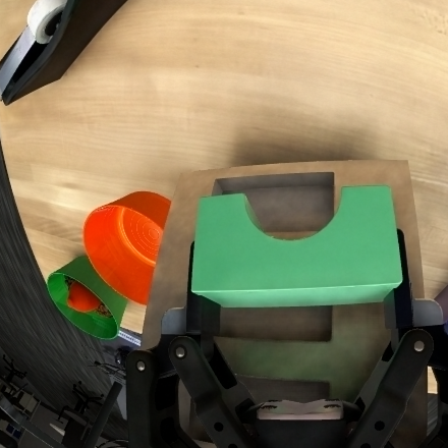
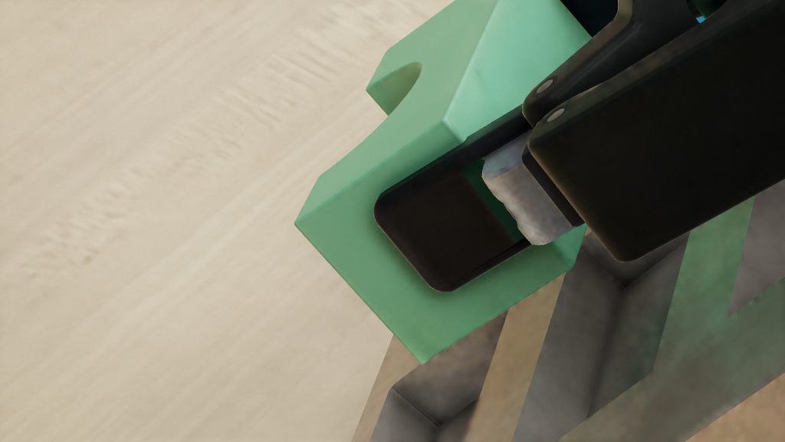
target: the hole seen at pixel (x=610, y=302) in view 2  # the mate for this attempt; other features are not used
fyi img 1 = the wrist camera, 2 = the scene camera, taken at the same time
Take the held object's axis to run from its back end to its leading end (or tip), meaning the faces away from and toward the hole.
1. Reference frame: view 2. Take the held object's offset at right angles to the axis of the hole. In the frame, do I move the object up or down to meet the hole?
down

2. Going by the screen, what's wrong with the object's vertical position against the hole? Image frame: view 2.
It's high

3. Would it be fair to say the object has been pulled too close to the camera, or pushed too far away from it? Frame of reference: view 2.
pushed

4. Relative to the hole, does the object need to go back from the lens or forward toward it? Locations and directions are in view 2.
Forward toward the lens, 27.7 mm.

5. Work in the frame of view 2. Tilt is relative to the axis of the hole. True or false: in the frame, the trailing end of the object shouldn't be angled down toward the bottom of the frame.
False

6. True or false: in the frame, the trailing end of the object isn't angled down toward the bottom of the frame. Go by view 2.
True

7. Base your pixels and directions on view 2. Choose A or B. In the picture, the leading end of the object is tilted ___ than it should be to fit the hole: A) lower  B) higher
A
